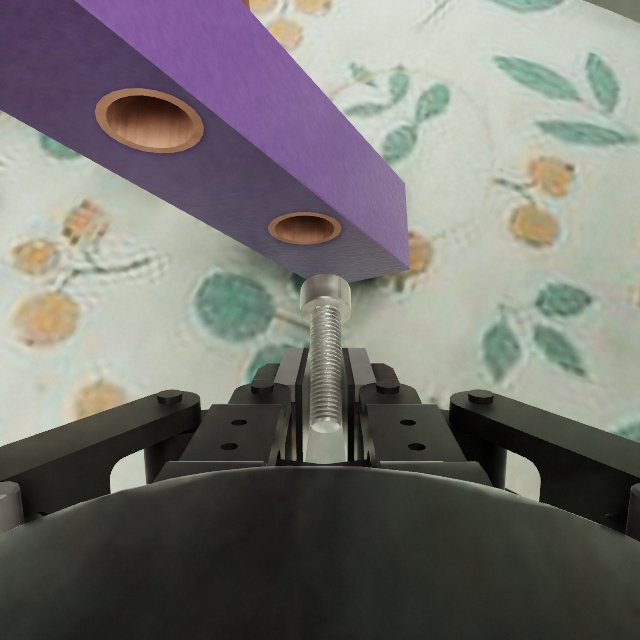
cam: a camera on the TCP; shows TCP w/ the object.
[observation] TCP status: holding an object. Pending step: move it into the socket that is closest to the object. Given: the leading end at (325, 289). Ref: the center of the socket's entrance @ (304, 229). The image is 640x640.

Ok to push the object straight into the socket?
Not yet. Tilt the object's back end 20 deg to the far side, pivoting on its leading end. Shift the object 6.9 mm left. Then slide it straight in.
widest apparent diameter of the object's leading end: 50 px
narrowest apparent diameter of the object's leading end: 32 px
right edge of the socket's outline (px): (334, 229)
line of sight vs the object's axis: 50 deg
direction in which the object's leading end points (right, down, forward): [0.00, -0.80, 0.60]
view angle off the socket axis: 64 deg
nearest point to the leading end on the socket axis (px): (305, 289)
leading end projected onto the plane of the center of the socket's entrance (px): (324, 228)
